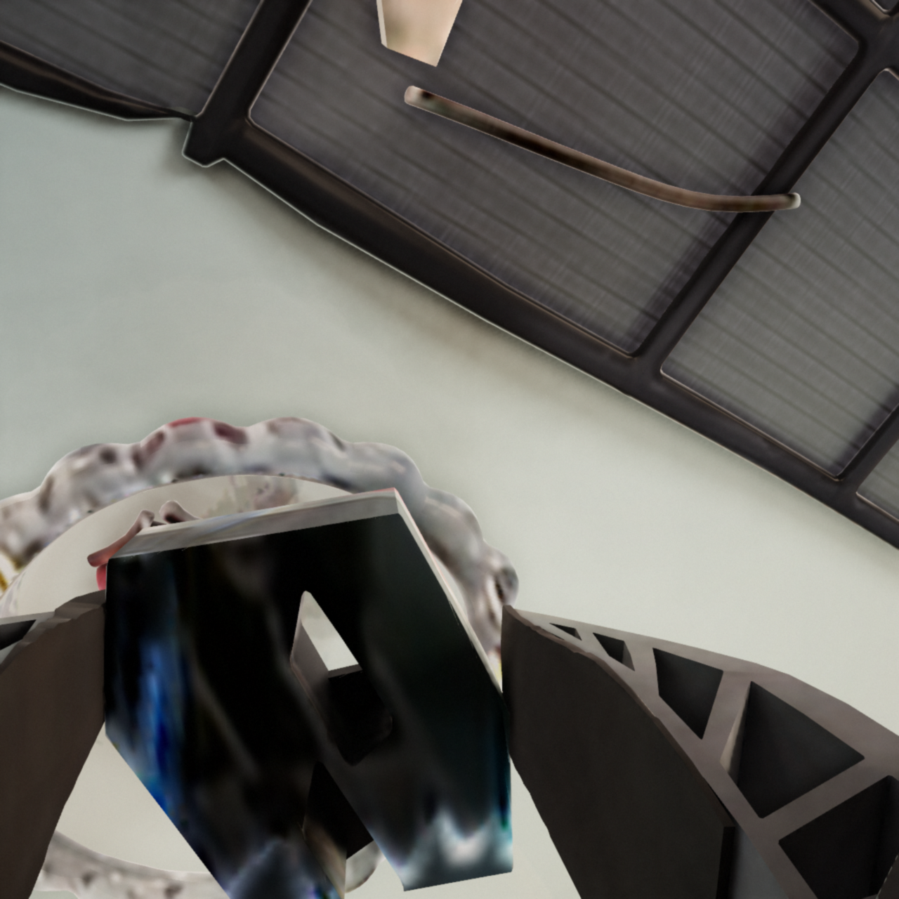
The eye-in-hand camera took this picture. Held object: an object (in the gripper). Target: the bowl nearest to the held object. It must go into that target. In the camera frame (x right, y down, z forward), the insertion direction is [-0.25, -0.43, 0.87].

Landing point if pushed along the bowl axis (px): (311, 630)
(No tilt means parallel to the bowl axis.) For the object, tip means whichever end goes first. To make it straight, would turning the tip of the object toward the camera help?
Yes
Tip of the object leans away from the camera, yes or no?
Yes
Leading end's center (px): (320, 675)
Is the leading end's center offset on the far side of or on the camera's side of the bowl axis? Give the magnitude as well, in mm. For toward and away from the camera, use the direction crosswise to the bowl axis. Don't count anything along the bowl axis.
Camera's side, 11.9 mm
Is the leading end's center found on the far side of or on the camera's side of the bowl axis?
Camera's side
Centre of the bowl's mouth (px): (241, 709)
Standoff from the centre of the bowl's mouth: 10.3 mm
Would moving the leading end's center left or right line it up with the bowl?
Left
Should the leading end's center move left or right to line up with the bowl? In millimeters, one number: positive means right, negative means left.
-11.5
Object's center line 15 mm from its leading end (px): (320, 723)
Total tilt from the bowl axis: 19°
